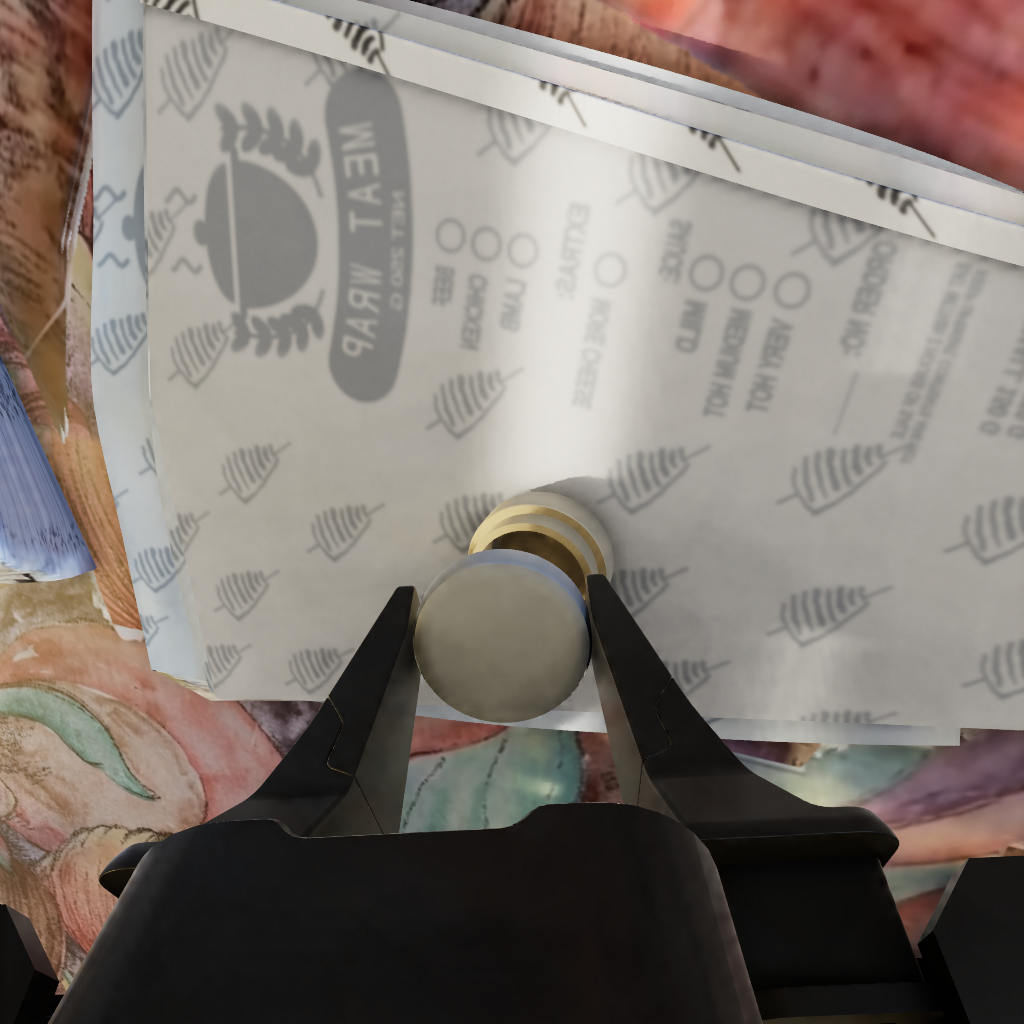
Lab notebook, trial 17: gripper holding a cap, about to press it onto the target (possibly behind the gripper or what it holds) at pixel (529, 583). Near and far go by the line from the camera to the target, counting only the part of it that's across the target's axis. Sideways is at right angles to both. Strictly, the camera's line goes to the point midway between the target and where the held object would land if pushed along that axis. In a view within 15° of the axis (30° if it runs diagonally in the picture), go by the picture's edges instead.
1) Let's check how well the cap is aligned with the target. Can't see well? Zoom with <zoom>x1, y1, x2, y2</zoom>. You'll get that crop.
<zoom>360, 470, 630, 740</zoom>
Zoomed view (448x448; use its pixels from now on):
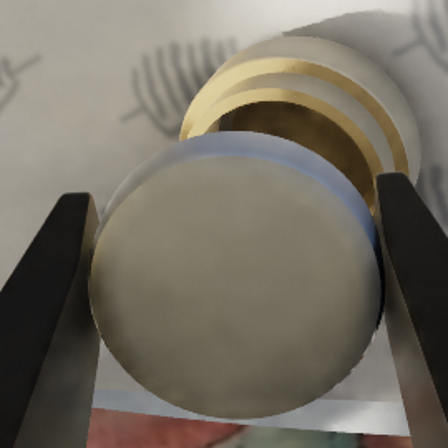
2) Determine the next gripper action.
Swing the cap's rear end 9.6 degrees to the left and 9.7 degrees away from the viewer, pivoting on its leading end. Move the cap 1 mm away from the viewer. Then slide it straight on.
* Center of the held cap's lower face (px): (238, 264)
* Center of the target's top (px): (281, 188)
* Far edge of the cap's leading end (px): (178, 377)
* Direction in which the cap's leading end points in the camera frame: [0.05, -0.29, 0.96]
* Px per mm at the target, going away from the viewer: 5.6
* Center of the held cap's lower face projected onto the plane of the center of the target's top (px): (282, 186)
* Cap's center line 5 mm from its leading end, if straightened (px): (227, 283)
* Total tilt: 13.6 degrees
